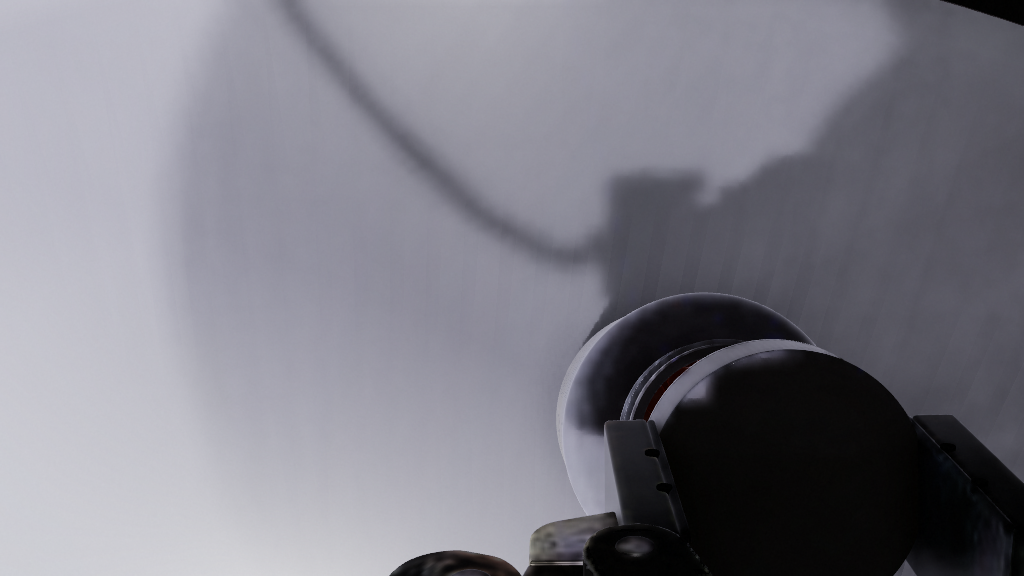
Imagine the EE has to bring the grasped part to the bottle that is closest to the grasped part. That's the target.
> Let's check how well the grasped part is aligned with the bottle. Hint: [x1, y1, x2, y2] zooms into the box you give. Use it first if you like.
[580, 176, 980, 576]
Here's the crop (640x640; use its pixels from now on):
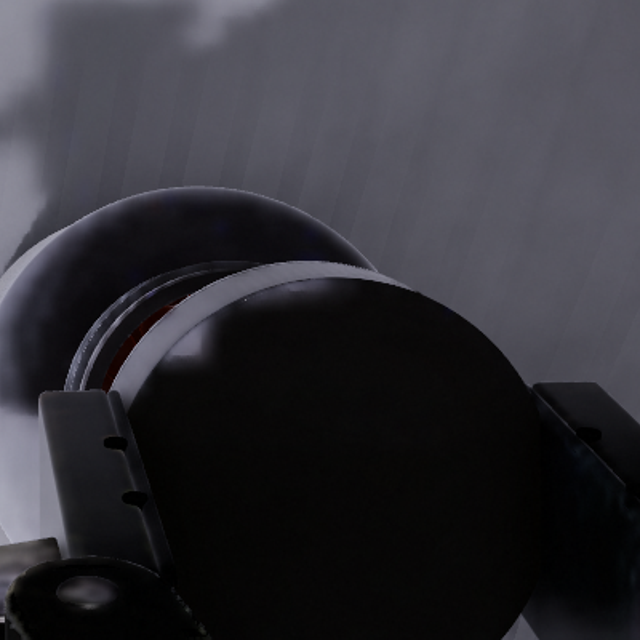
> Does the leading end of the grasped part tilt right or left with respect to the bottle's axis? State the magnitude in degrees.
Left, 1.0°
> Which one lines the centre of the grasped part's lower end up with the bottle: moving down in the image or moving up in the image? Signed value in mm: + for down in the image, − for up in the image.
-2
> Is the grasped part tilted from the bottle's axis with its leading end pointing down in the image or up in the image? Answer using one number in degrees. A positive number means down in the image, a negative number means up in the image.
-7.3
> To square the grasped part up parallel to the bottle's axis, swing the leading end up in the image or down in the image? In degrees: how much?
Down, 7.3°
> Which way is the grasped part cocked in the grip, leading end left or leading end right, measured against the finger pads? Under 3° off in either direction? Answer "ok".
ok
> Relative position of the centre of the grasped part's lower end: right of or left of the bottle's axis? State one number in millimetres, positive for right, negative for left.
1
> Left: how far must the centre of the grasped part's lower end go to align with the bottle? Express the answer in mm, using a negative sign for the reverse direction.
1
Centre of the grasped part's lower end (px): (303, 472)
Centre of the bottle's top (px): (239, 430)
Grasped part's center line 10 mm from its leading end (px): (330, 497)
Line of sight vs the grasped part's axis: 18.0°
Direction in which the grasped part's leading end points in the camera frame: [0.00, -0.06, 1.00]
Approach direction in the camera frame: [0.02, 0.07, 1.00]
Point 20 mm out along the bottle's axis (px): (275, 444)
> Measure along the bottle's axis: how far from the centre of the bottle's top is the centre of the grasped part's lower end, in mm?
Unclear from nearly end-on: probably 8 to 29 mm. A look from the side would settle it.
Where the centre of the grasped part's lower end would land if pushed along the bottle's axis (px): (253, 449)
